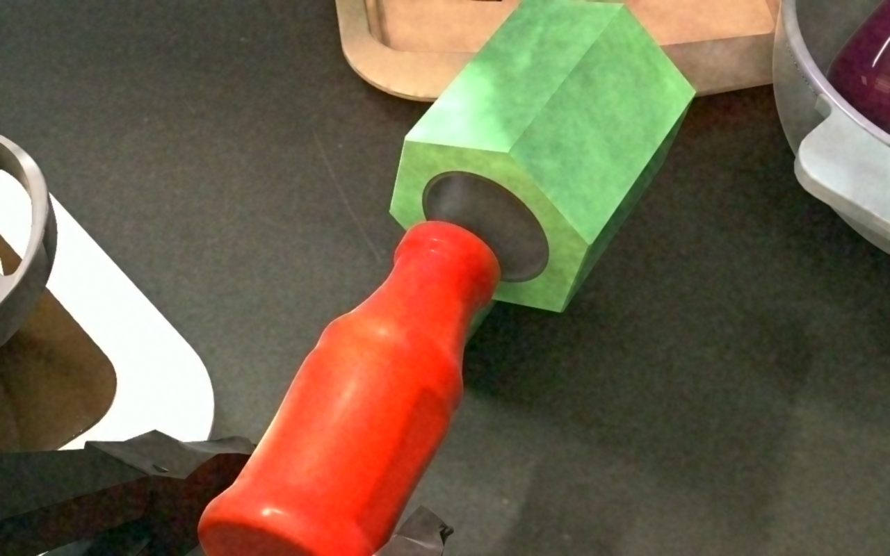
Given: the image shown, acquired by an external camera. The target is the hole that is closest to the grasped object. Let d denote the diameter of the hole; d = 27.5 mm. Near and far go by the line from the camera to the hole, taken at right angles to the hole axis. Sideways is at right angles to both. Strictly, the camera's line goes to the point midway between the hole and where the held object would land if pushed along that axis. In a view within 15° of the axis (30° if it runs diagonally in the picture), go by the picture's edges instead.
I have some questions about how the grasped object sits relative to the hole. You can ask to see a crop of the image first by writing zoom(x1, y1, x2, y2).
zoom(110, 26, 640, 556)
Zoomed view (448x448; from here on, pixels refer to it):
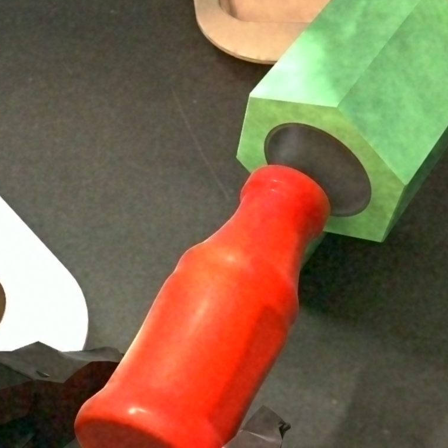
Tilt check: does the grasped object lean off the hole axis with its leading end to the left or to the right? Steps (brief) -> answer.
Leading end at [290, 194]
50 mm back along its center line: [198, 360]
If it were straight, that would be at [172, 348]
The difference has a component of 27.5 px to the right
At about 4.71 px/mm, that's 27.5 / 4.71 = 5.8 mm
Its tail end leans asin(5.8 / 50) = 7° that way, so its leading end points to the left
Answer: Left
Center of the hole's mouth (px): [316, 171]
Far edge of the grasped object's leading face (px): [275, 215]
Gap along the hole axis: 9.9 mm
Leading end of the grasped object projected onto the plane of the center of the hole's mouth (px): [311, 168]
